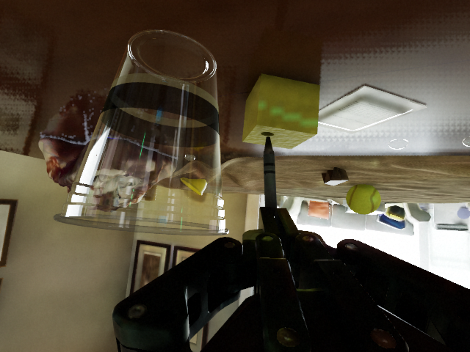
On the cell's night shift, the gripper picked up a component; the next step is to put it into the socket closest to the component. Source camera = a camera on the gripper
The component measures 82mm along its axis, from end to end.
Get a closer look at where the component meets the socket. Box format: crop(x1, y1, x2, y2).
crop(220, 100, 320, 200)
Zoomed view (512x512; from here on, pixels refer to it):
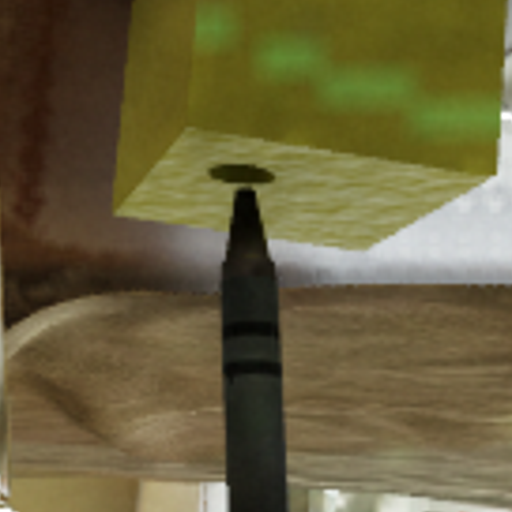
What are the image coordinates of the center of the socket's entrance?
(241, 175)
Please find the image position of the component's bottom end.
(245, 187)
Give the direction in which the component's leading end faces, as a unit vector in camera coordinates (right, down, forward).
[0.00, -0.95, 0.30]
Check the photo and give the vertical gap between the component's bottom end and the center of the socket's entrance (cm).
0.24
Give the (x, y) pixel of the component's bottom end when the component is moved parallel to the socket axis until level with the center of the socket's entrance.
(246, 171)
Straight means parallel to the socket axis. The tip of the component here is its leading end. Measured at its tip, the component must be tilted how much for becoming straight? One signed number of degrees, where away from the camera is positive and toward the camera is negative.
-8.4°
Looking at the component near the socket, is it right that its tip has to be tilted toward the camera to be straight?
Yes
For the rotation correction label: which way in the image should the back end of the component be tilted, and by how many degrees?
Left, 6.3°
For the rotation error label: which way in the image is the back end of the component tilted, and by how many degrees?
Right, 6.3°
